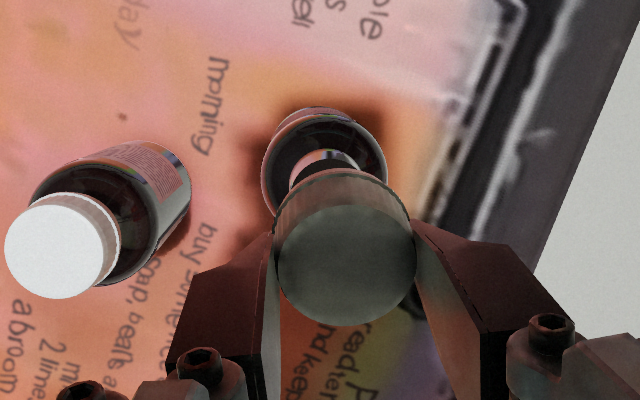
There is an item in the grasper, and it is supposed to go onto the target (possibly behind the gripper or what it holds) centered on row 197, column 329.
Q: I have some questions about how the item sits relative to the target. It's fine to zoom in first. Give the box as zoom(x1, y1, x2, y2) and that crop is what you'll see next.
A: zoom(220, 130, 450, 360)
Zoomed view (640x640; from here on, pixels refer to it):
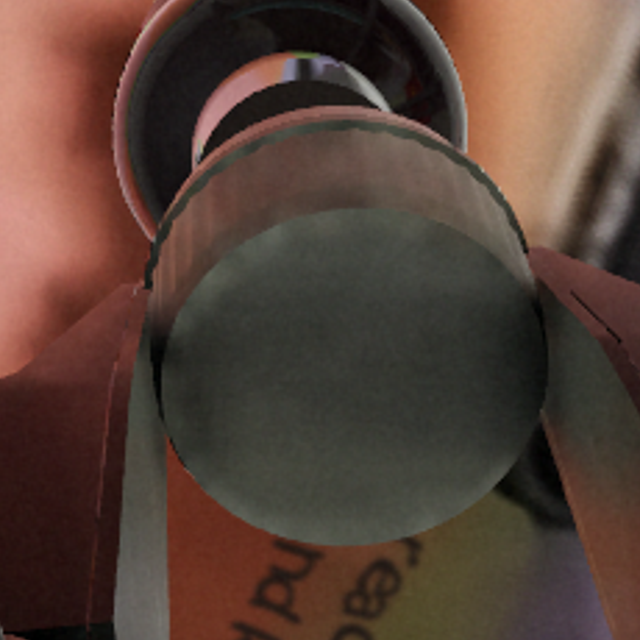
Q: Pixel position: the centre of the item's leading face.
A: [332, 269]
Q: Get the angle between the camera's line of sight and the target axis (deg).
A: 11.3°
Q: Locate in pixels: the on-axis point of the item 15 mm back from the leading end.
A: [349, 359]
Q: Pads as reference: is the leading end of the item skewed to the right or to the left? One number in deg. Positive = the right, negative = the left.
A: 0.0
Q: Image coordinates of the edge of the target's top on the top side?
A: [305, 78]
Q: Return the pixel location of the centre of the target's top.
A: [305, 189]
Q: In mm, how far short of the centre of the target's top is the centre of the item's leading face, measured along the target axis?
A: Unclear when looking along the axis: roughly 28 to 46 mm. A look from the side would help.
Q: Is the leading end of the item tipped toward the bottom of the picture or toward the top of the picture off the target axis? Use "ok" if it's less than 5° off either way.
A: up
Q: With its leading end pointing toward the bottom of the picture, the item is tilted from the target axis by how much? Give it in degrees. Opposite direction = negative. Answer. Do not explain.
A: -12.3
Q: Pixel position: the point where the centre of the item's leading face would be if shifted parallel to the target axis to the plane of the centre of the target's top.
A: [310, 193]
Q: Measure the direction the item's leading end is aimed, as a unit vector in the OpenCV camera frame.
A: [-0.06, -0.40, 0.92]
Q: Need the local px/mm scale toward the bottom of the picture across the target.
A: 9.9
